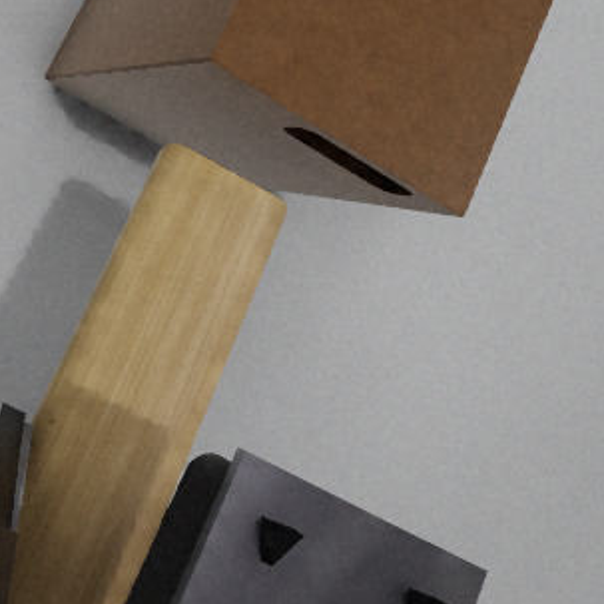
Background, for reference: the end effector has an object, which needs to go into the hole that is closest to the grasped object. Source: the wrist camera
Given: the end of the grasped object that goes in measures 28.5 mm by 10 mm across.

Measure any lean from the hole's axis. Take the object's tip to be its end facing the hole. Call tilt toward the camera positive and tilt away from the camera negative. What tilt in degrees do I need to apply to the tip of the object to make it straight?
+9.9°

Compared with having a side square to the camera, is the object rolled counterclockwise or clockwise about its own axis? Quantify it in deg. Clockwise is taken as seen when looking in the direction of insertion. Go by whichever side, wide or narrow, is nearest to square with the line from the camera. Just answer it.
14.8° clockwise

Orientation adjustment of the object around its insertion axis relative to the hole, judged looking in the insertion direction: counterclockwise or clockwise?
clockwise

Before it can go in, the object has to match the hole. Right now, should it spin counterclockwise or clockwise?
clockwise
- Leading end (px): [226, 175]
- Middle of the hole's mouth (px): [348, 162]
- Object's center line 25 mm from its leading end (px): [177, 287]
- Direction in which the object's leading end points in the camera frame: [0.39, -0.84, 0.39]
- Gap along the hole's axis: 13.4 mm
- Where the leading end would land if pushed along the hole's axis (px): [254, 116]
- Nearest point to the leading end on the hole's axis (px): [321, 221]
